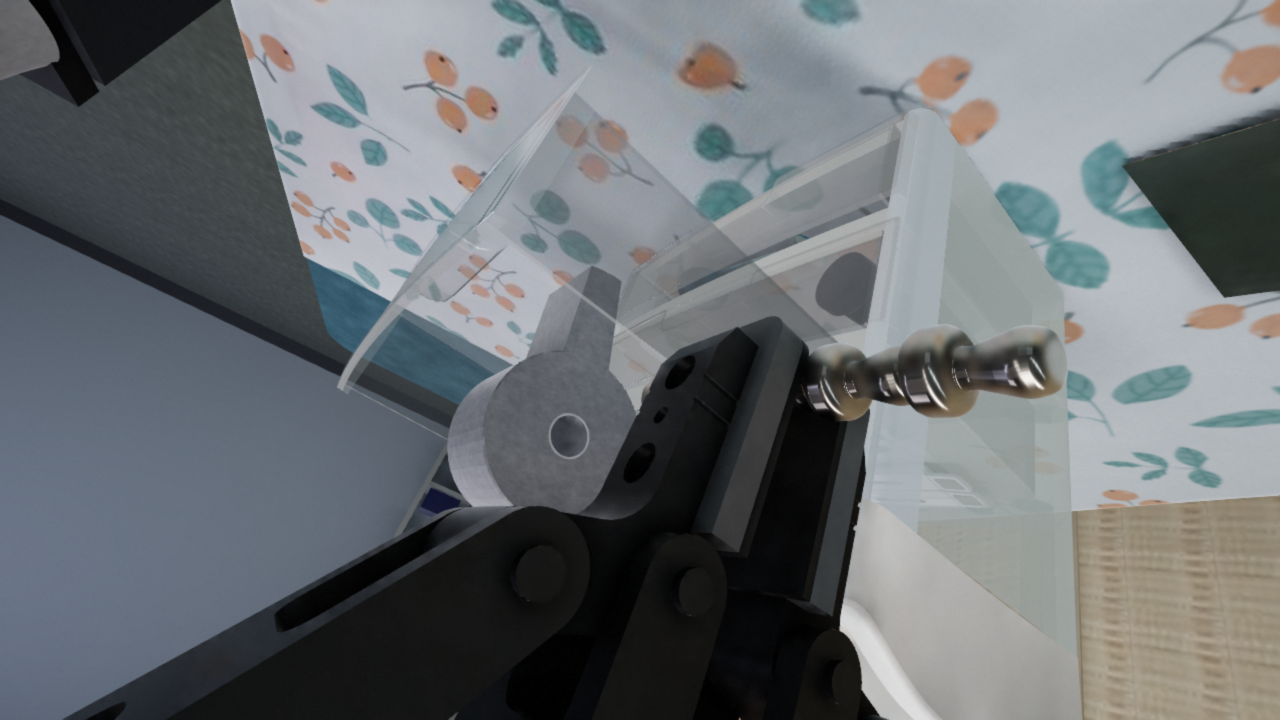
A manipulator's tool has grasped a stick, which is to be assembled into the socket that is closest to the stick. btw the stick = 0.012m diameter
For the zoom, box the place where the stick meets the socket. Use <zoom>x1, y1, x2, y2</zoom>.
<zoom>470, 280, 720, 530</zoom>
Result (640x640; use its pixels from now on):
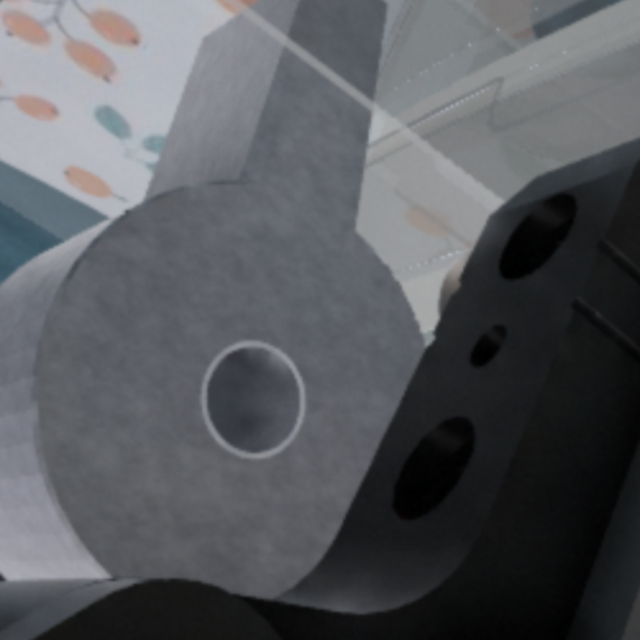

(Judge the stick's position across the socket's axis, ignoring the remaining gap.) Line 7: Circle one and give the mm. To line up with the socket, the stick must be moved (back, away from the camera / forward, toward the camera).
Back, away from the camera, 2.0 mm

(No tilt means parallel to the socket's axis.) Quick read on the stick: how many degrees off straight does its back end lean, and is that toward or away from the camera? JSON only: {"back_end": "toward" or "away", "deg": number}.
{"back_end": "toward", "deg": 5}

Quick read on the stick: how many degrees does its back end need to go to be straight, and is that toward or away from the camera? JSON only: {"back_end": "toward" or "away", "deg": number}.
{"back_end": "away", "deg": 5}

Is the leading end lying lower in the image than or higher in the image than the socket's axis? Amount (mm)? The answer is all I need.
3.8 mm higher

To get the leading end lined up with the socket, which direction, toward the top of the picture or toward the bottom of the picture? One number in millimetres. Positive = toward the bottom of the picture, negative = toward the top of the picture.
3.8
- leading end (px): [487, 309]
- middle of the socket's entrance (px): [254, 399]
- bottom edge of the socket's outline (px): [265, 451]
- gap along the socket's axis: 49.8 mm
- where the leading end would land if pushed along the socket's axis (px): [233, 371]
